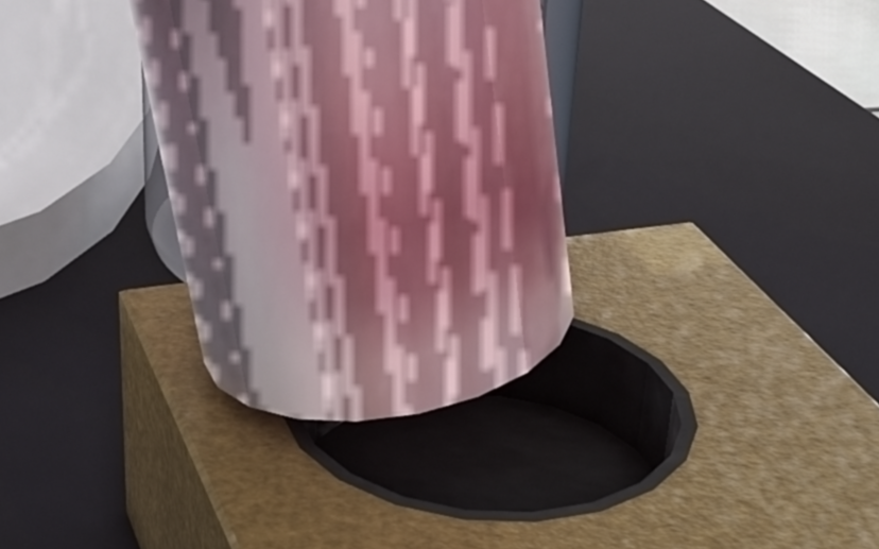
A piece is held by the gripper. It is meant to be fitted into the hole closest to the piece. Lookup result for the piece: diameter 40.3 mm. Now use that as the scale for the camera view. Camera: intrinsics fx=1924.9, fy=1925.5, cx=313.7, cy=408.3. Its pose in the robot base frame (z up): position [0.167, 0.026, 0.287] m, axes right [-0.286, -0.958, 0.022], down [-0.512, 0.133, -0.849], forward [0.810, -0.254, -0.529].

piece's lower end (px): x=387, y=325
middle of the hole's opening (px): x=487, y=402
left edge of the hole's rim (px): x=296, y=390
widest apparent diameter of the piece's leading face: 371 px
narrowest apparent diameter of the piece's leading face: 167 px
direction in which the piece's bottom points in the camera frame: [0.16, 0.86, 0.48]
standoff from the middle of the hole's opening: 5.4 mm
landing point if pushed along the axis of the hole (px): x=385, y=368
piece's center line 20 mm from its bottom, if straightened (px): x=395, y=157
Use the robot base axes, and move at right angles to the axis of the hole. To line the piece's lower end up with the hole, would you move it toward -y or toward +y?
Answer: -y
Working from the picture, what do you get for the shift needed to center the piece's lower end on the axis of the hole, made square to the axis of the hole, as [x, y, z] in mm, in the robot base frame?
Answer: [-9.6, -8.5, 0.0]
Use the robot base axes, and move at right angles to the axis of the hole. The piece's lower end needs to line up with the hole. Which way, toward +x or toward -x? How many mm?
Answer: -x, 9.6 mm
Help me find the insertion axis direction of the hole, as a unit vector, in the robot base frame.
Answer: [0.00, 0.00, -1.00]
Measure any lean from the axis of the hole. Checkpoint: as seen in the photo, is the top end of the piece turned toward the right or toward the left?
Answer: left
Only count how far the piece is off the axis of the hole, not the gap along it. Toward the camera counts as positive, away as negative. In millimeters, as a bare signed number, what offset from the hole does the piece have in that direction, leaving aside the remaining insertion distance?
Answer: -5.8
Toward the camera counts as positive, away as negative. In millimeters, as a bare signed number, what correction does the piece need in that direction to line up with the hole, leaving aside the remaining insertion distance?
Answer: 5.8
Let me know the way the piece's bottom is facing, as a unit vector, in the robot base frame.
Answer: [-0.09, -0.16, -0.98]
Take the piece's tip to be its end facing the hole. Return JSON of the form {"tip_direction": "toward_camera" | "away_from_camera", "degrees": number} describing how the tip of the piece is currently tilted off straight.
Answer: {"tip_direction": "toward_camera", "degrees": 2}
